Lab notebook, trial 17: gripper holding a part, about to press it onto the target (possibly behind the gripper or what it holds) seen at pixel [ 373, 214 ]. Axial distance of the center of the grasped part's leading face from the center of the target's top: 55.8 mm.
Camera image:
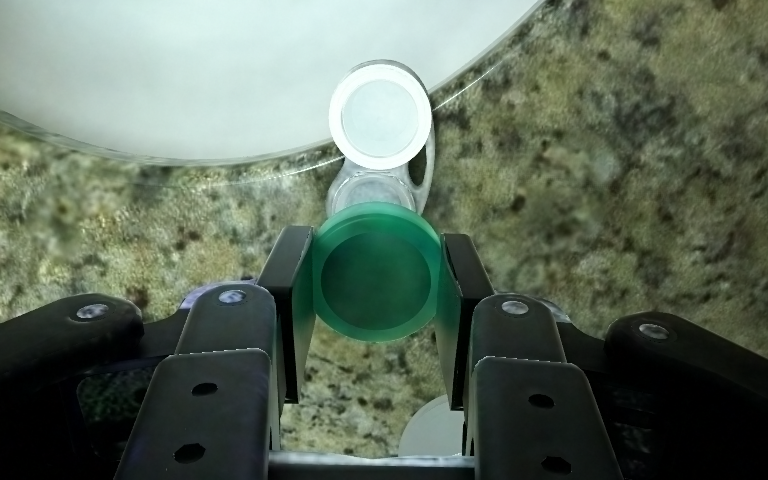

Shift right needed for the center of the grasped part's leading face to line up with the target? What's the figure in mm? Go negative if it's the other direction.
-2
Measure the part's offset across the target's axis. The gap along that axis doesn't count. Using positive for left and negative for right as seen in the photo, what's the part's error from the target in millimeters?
-2 mm
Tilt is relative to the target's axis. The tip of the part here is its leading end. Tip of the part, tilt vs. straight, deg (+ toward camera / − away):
3°
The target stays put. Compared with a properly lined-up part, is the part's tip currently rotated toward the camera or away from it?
The tip is rotated 3° toward the camera.
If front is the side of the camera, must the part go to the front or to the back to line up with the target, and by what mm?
To the back, 6 mm.
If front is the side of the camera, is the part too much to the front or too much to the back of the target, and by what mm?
Too much to the front, 6 mm.
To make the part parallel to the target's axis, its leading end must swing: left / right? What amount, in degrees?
Right, 1°
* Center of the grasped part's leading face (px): [376, 264]
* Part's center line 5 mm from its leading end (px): [376, 274]
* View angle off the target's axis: 18°
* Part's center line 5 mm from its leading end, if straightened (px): [375, 273]
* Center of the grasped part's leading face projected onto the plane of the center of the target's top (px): [381, 197]
